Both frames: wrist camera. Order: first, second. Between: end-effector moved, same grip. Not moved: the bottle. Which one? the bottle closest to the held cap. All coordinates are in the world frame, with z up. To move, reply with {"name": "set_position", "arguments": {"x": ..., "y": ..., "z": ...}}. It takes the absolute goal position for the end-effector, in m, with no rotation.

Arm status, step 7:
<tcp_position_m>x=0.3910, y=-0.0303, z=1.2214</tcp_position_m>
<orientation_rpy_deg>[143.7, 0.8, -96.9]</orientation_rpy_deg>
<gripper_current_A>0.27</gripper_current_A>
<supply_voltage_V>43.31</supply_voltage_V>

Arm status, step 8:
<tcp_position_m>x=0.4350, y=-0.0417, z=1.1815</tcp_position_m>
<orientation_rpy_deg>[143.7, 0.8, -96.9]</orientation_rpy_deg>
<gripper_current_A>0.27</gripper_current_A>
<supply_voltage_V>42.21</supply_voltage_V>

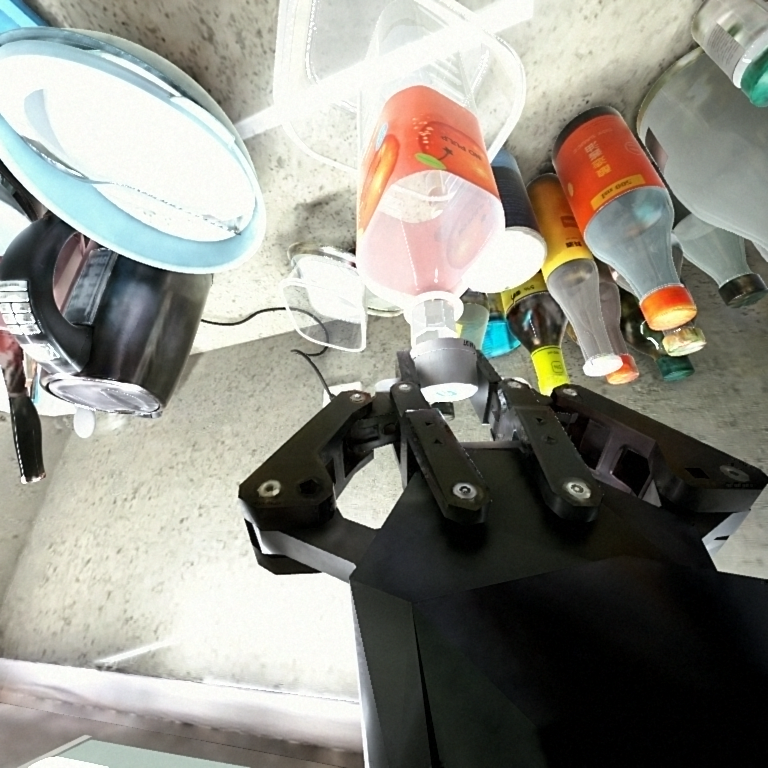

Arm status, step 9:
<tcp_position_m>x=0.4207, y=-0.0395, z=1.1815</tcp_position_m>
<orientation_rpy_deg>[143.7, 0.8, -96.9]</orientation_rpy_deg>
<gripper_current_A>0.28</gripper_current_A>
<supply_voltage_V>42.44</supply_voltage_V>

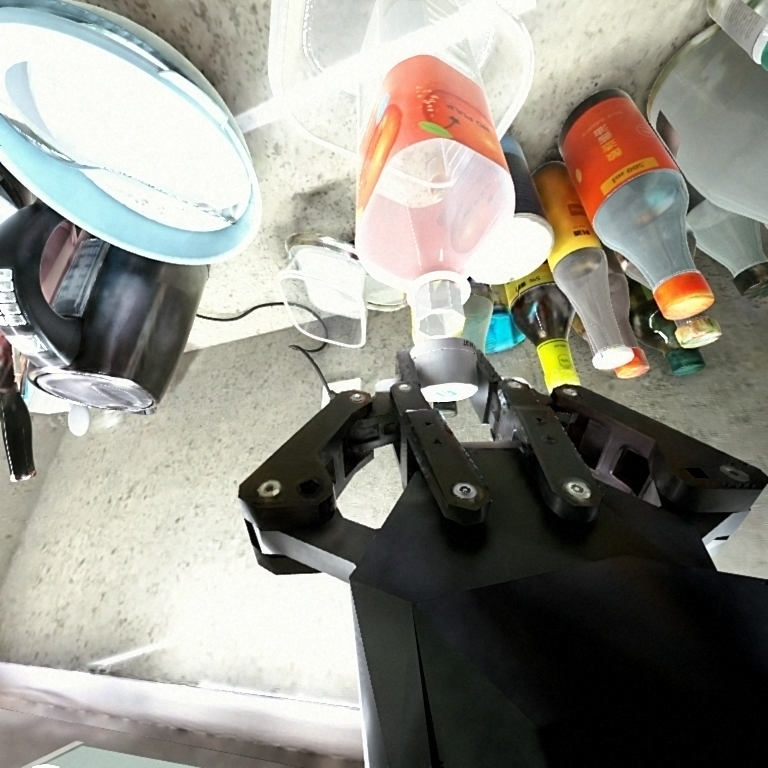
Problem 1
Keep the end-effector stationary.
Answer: {"name": "set_position", "arguments": {"x": 0.4207, "y": -0.0395, "z": 1.1815}}
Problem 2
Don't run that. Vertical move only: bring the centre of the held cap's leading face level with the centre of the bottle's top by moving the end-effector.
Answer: {"name": "set_position", "arguments": {"x": 0.4207, "y": -0.0395, "z": 1.1665}}
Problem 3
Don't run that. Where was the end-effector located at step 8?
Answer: x=0.4350, y=-0.0417, z=1.1815
